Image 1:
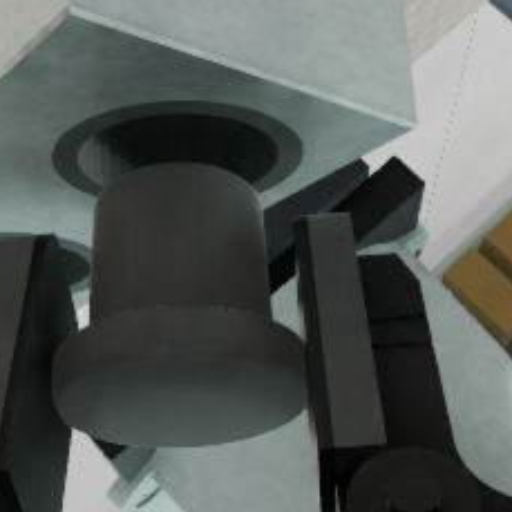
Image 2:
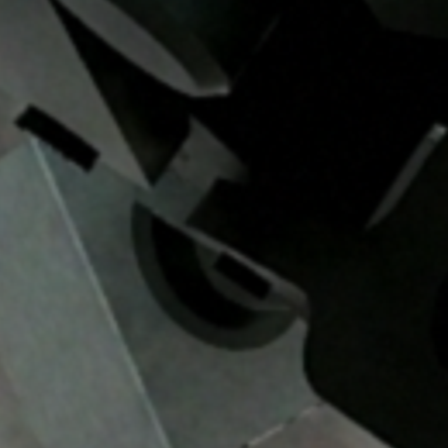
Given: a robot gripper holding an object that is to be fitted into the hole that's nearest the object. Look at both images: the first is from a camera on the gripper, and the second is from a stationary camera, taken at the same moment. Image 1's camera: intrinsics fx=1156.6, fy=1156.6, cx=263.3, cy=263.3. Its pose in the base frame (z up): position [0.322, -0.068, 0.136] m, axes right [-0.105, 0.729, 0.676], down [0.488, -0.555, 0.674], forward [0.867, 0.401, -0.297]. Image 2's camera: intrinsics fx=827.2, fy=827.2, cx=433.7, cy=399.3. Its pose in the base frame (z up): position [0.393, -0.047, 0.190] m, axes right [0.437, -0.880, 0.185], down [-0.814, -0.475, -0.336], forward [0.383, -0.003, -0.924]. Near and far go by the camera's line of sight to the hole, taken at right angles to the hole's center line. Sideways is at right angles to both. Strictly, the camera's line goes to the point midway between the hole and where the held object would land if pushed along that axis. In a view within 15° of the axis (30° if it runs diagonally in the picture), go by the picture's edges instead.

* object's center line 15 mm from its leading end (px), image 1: x=180, y=309
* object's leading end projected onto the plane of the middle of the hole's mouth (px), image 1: x=176, y=159
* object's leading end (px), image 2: x=255, y=238
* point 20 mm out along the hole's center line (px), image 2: x=315, y=214
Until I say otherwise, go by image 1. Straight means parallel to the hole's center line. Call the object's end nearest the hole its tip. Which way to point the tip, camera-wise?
Toward the camera.
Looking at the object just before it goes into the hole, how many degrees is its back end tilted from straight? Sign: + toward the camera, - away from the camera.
+9.0°
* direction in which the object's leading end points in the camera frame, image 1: [-0.06, -0.87, 0.48]
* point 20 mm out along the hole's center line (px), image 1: x=184, y=306
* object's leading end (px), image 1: x=178, y=204
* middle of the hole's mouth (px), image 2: x=229, y=246
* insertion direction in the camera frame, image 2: [-0.75, 0.10, 0.65]
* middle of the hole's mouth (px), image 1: x=178, y=159
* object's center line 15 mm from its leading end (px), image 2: x=316, y=228
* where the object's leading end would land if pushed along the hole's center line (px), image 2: x=230, y=248
